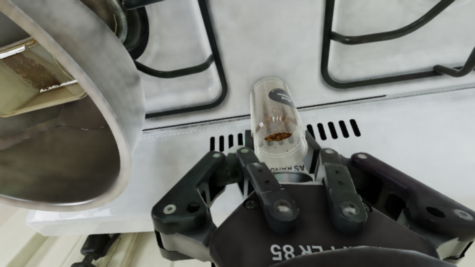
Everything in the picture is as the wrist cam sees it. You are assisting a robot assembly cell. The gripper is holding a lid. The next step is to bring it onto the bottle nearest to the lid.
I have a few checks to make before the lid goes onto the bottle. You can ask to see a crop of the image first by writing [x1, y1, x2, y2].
[210, 90, 330, 210]
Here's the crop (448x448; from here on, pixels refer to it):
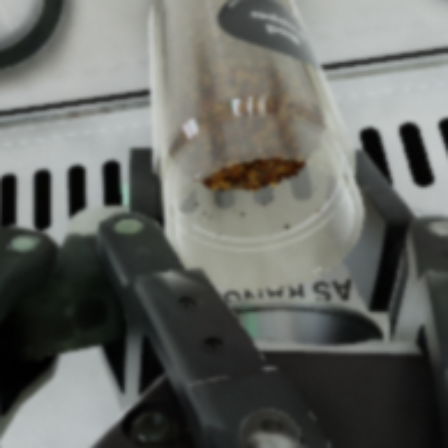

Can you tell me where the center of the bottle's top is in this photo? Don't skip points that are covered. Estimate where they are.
[263, 228]

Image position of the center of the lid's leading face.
[264, 347]

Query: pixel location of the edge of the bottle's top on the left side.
[167, 243]

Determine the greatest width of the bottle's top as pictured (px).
200 px

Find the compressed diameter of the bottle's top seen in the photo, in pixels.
140 px

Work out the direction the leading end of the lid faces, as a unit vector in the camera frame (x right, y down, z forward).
[0.03, -0.79, 0.62]

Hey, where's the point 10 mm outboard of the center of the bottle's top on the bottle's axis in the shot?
[271, 264]

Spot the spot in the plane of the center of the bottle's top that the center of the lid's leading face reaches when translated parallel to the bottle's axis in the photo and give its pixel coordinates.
[254, 295]

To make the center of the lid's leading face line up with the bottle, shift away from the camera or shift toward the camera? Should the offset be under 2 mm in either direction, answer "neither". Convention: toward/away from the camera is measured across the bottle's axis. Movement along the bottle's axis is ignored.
toward

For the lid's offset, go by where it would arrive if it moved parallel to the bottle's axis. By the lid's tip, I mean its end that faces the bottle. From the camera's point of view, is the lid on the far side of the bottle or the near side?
The far side

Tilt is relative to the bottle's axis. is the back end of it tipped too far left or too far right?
left

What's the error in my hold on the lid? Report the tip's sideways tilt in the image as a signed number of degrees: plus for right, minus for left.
3.1°

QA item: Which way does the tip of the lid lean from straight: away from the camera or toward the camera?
The tip leans 13.3° toward the camera.

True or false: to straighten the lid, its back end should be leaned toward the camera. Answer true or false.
true

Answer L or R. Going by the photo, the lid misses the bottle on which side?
L

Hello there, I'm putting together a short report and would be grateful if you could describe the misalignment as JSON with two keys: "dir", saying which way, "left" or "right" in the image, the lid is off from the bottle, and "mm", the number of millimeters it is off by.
{"dir": "left", "mm": 4}

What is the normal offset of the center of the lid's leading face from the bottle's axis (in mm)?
20 mm
